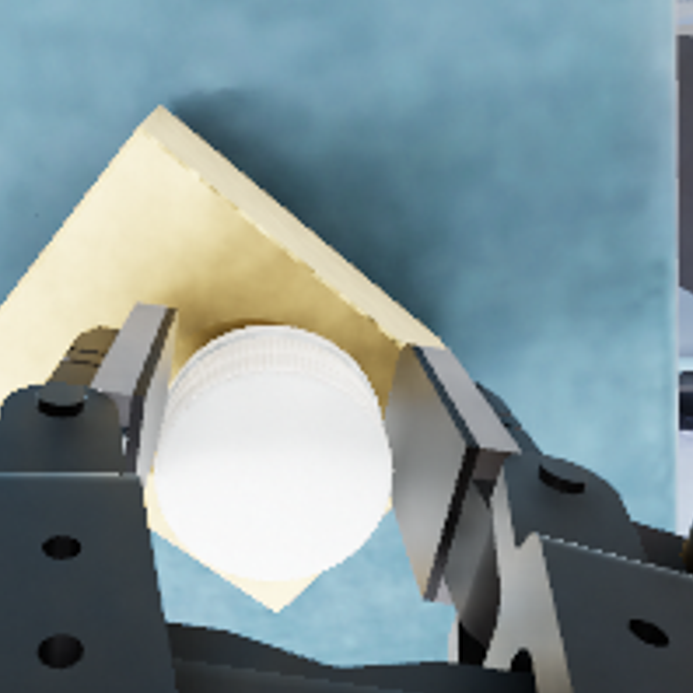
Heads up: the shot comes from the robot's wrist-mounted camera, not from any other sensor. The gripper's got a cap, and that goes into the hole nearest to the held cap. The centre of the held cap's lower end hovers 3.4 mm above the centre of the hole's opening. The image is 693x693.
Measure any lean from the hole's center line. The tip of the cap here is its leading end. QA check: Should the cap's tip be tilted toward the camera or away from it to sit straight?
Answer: The tip should be tilted 5° toward the camera.
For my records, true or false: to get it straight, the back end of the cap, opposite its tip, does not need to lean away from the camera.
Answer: False
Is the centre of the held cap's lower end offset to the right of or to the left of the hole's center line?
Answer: right
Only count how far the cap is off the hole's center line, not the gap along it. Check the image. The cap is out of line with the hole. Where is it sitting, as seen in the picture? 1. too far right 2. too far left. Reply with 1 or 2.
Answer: 1
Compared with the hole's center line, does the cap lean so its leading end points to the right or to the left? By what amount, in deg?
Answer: right, 1°
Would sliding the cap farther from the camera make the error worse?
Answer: No
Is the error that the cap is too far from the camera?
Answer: No
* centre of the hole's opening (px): (250, 426)
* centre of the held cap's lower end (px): (270, 429)
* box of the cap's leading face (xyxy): [161, 325, 379, 524]
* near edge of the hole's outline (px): (242, 319)
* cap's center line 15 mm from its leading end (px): (272, 469)
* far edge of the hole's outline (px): (257, 522)
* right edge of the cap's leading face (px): (380, 422)
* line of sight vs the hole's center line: 29°
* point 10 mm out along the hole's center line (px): (251, 456)
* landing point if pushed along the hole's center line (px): (269, 419)
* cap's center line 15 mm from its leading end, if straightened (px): (274, 477)
